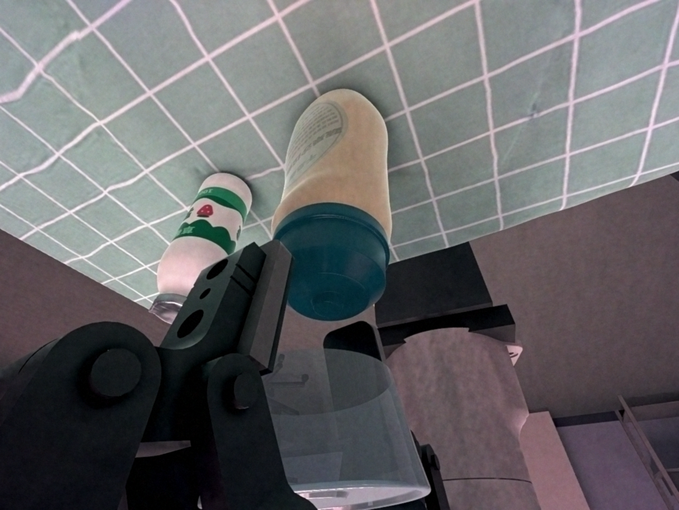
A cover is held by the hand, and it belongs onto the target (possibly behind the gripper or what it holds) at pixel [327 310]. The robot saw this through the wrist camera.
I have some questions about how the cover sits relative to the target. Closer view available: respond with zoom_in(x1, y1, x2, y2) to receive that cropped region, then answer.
zoom_in(130, 220, 420, 510)
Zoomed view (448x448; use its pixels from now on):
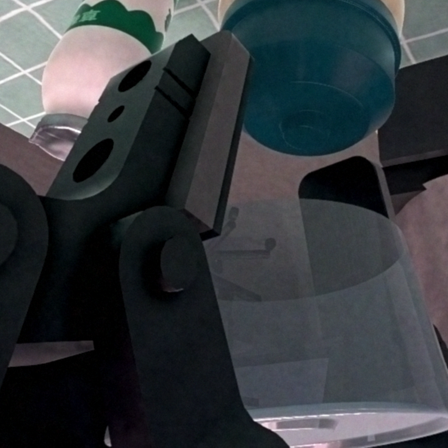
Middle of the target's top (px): [305, 139]
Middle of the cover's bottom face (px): [276, 259]
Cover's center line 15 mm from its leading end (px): [278, 354]
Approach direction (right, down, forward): [0.01, -0.73, 0.68]
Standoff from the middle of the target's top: 27.9 mm
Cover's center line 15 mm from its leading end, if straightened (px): [269, 354]
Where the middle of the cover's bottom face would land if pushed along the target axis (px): [286, 131]

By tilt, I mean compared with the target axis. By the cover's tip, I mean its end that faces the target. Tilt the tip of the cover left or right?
Right

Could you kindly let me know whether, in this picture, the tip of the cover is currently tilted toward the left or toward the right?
The tip is tilted toward the left.

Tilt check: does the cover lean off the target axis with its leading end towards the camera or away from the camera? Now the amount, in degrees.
0.9° away

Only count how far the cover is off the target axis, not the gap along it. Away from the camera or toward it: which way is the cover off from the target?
toward

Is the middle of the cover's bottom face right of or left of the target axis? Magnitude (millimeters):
4.4 mm left
